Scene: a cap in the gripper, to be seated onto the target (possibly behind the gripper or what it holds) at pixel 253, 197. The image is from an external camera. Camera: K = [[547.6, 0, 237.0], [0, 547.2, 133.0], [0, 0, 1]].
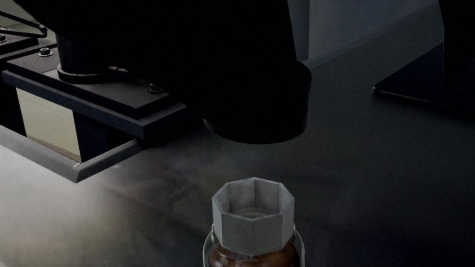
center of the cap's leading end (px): (255, 120)
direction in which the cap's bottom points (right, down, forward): [-0.03, 0.89, 0.46]
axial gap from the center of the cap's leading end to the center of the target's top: 0.0330 m
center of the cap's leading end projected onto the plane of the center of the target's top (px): (257, 199)
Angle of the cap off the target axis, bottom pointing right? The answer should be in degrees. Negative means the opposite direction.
-3.4
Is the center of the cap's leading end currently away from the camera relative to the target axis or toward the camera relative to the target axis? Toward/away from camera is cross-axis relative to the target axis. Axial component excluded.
toward
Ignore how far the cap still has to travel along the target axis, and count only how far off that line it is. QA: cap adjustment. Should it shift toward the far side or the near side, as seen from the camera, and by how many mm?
Far side, 1.4 mm
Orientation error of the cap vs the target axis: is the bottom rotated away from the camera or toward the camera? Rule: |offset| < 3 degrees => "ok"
ok
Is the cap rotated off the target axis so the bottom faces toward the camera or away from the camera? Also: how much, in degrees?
away, 1.6 degrees
